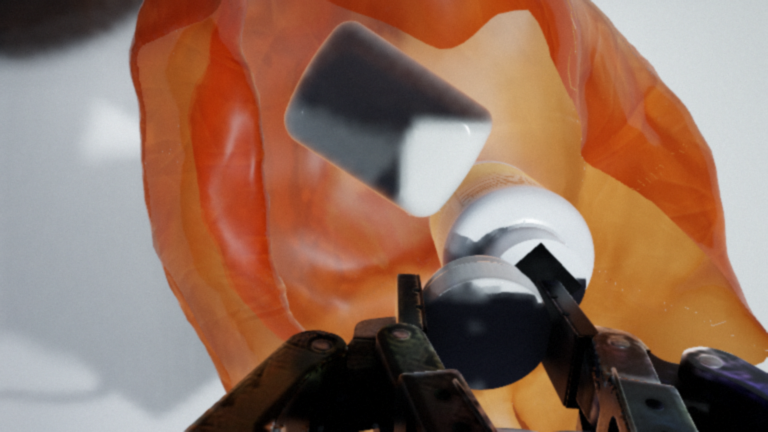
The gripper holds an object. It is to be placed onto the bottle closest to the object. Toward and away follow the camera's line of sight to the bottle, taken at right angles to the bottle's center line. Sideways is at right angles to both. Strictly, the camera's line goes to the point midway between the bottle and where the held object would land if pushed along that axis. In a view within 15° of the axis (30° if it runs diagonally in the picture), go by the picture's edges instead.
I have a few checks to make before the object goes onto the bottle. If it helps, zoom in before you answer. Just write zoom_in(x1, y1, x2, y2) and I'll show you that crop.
zoom_in(260, 62, 630, 432)
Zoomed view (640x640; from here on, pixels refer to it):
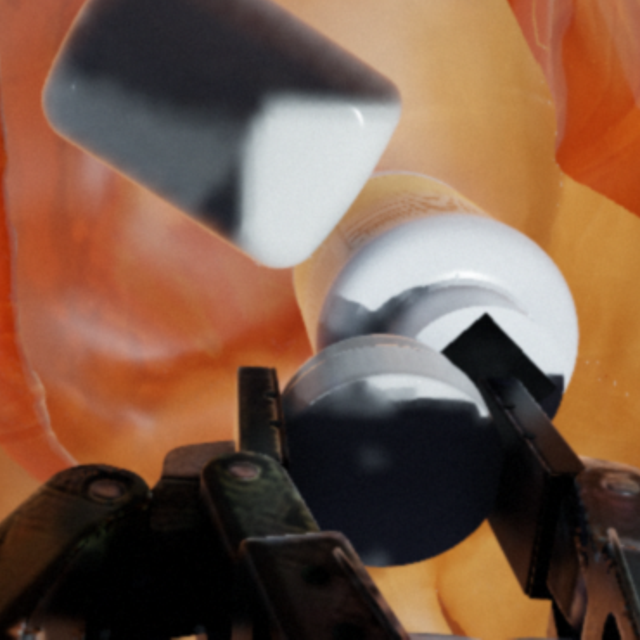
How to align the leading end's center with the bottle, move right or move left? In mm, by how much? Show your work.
Leading end at (373, 421), bottle at (479, 387)
Gap along the axis ≈ 4.0 mm
Pushed straight on, it lands at (369, 412)
Its miss has a component of 107.5 px left
Scale that way ≈ 5.35 px/mm
Offset = 107.5 / 5.35 = 20.1 mm
Answer: right, 20.1 mm
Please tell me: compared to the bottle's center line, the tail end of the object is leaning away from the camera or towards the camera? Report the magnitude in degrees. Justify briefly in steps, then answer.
If it were straight, the object would be seen about 26° from end-on
It's seen about 34° from end-on
Its tail end leans 34 - 26 = 8° away from the camera, so its leading end points towards the camera
Answer: away, 8°
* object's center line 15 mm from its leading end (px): (386, 470)
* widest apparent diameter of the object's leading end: 198 px
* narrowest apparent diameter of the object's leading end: 165 px
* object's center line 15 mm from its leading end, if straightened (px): (388, 458)
